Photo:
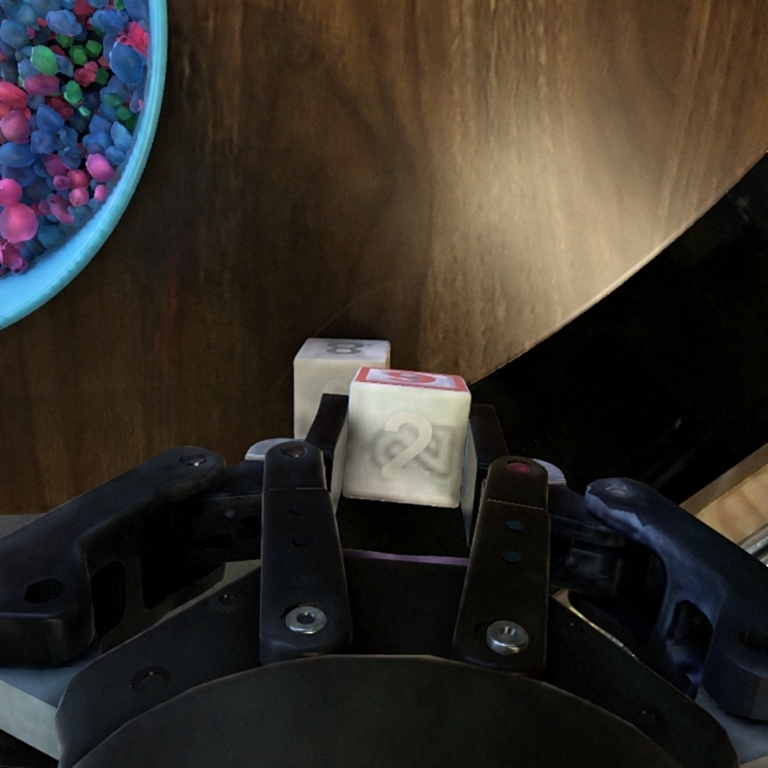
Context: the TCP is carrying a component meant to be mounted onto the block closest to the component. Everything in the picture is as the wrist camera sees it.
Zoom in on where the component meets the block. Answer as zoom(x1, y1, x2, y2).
zoom(250, 90, 700, 540)
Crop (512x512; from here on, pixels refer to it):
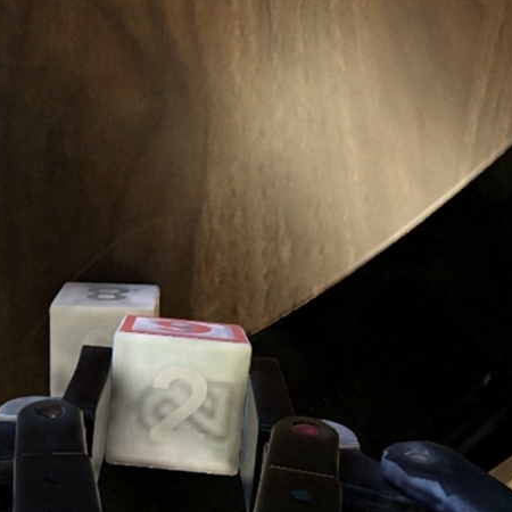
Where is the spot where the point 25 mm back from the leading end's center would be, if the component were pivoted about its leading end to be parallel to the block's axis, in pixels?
[175, 415]
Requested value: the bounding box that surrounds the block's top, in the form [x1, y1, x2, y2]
[49, 304, 155, 408]
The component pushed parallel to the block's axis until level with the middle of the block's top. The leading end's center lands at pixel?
[179, 348]
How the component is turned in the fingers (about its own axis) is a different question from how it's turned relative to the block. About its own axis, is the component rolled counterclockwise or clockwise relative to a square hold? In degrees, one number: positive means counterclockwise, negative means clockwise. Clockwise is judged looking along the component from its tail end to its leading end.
-1
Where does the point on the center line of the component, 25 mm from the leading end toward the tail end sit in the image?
[177, 400]
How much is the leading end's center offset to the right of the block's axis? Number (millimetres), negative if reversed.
20.8
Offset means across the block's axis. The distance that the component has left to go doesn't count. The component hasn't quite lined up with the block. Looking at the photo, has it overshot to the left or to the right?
It has overshot to the right.
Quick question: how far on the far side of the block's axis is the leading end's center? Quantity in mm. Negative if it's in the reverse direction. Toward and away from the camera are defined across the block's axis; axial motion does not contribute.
-7.1
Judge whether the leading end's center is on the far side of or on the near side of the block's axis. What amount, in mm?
near side, 7.1 mm
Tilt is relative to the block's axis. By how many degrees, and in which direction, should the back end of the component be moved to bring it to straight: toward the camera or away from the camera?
8°, away from the camera
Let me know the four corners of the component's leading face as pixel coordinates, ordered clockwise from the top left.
[124, 313], [243, 325], [230, 441], [114, 429]
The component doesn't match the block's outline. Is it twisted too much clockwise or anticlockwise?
clockwise
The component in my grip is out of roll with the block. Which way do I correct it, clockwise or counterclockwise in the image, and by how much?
Counterclockwise, by 4°.
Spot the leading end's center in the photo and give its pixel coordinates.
[177, 378]
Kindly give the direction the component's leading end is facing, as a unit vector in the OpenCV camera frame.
[0.04, -0.15, 0.99]
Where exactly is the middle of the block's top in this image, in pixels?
[101, 357]
